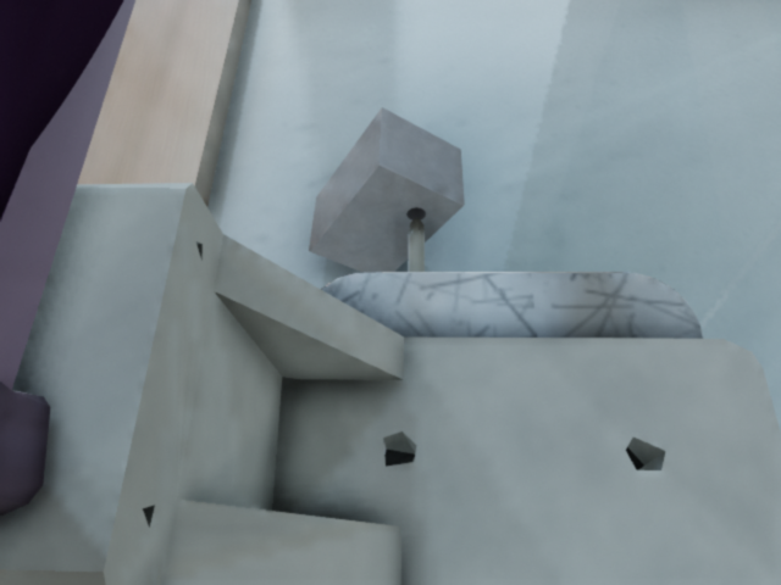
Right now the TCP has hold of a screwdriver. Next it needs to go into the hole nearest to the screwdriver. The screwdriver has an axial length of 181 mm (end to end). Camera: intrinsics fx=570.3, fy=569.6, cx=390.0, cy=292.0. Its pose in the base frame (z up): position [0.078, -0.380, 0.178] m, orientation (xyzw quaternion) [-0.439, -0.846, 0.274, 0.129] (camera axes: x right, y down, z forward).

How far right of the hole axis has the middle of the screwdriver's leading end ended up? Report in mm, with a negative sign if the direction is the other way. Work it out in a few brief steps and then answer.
Leading end at (416, 218), hole at (416, 214)
Gap along the axis ≈ 2.1 mm
Pushed straight in, it lands at (416, 213)
Its miss has a component of 0.4 px right
Scale that way ≈ 3.01 px/mm
Offset = 0.4 / 3.01 = 0.1 mm
So: 0.1

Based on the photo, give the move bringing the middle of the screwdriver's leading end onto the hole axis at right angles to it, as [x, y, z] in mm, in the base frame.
[0.1, -0.1, -0.3]

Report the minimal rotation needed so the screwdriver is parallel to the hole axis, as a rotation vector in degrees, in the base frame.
[5, -8, 0]

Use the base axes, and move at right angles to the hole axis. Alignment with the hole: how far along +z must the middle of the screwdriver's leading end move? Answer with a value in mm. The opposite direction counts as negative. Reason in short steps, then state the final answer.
Move right ≈ -0.1 mm, along [-0.56, 0.83, 0.01]
Move farther from the camera ≈ 0.3 mm, along [-0.01, 0.01, -1.00]
z: -0.1 × 0.01 + 0.3 × -1.0 = -0.3 mm
So: -0.3

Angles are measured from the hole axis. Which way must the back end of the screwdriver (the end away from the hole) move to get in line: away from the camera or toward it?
Toward it

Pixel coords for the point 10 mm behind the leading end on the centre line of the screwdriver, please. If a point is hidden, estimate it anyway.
(416, 244)

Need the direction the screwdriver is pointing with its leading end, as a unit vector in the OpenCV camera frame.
[0.03, -0.90, 0.44]
